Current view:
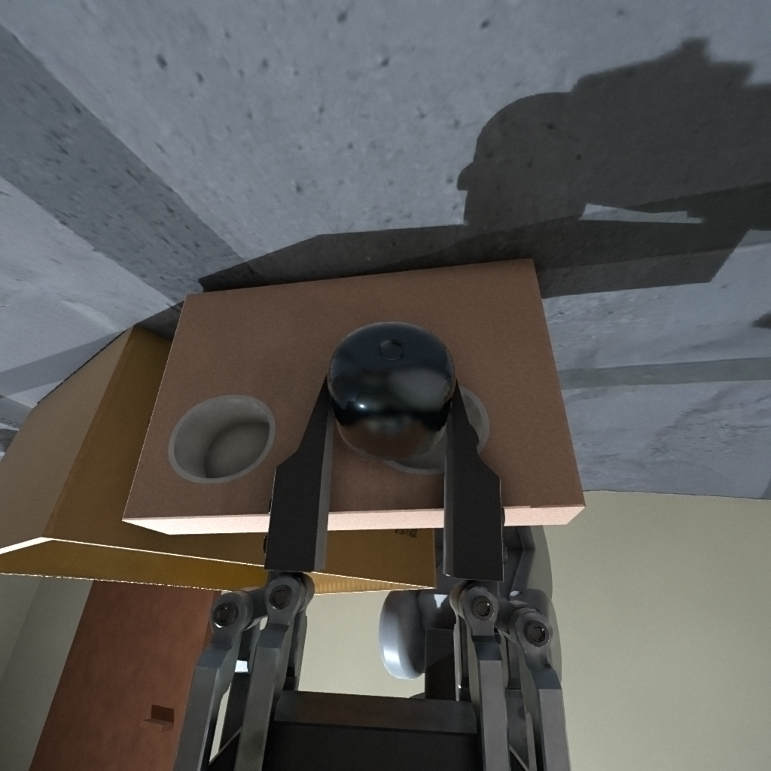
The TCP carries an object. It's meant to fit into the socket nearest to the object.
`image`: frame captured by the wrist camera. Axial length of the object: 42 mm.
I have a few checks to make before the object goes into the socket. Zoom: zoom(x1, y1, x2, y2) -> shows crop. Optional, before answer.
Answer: zoom(190, 290, 490, 590)
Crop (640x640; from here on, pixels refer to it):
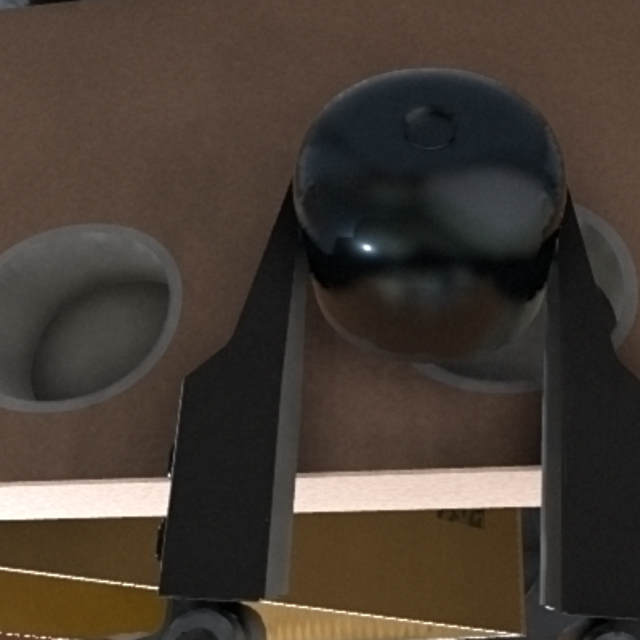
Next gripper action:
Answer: Swing the object's back end 8 degrees left, pivoting on its leading end. Move the object 11.6 mm right and 2.8 mm toward the camera. Then push it straight in.
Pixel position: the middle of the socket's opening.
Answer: [507, 288]
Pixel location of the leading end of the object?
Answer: [429, 271]
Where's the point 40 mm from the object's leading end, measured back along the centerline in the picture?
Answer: [429, 134]
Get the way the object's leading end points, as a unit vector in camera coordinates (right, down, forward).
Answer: [0.01, 0.49, 0.87]
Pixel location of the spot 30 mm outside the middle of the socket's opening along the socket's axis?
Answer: [492, 203]
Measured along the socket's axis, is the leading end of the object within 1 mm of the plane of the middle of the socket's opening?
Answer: no
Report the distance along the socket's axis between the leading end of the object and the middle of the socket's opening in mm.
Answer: 7.7 mm
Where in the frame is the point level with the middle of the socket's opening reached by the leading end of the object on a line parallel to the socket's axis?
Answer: [436, 290]
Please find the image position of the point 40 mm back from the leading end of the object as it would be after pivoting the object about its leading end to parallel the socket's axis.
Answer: [384, 139]
